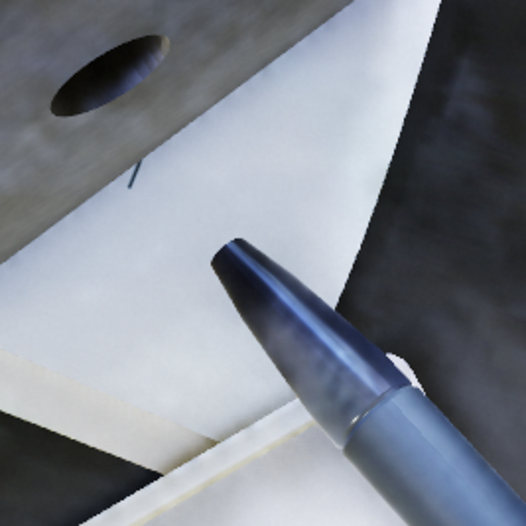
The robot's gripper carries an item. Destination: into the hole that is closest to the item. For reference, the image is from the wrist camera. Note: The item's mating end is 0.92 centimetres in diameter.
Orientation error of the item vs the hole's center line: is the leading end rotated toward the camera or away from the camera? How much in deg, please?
away, 12°

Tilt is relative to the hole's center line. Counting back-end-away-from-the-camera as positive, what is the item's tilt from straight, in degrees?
-12 degrees

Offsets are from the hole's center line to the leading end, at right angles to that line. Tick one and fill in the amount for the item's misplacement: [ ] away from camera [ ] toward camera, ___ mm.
Away from camera, 3 mm

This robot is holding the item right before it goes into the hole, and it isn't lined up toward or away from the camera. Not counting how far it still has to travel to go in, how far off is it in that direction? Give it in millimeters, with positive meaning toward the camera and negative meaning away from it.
-3 mm
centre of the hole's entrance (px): (111, 76)
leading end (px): (227, 252)
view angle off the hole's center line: 72°
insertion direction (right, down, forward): [-0.56, -0.83, 0.00]
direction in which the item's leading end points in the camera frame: [-0.67, -0.71, 0.19]
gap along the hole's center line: 19 mm
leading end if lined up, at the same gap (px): (227, 247)
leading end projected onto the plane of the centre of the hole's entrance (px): (113, 85)
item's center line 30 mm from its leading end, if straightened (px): (407, 516)
